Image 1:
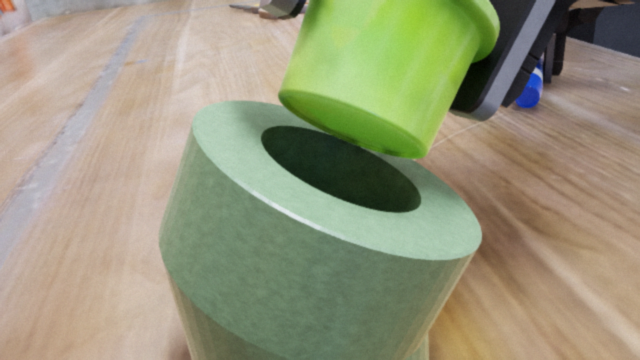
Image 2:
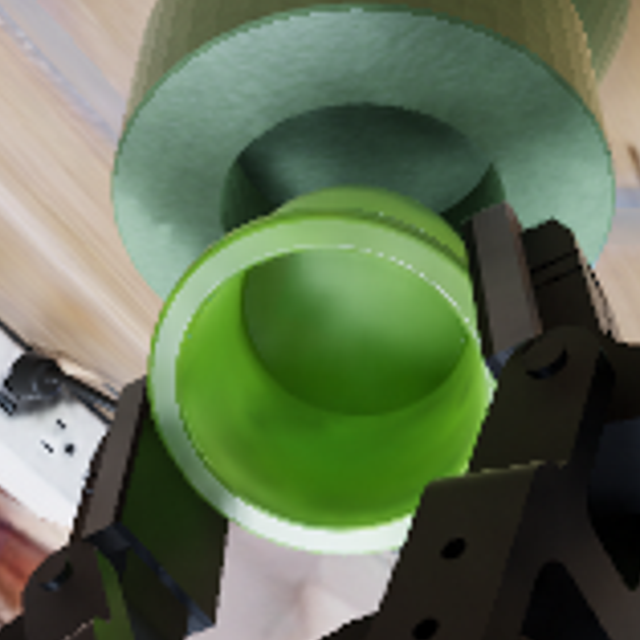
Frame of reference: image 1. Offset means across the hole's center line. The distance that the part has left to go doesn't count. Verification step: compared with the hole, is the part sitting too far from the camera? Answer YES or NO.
NO
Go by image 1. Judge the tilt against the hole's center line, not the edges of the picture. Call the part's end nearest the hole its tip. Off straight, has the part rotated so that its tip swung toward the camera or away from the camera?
Toward the camera
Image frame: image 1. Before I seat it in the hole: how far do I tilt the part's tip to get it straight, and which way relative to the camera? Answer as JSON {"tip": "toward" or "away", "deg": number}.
{"tip": "away", "deg": 27}
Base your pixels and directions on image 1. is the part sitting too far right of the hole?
no
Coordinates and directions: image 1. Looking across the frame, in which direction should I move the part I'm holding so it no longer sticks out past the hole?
To the right.
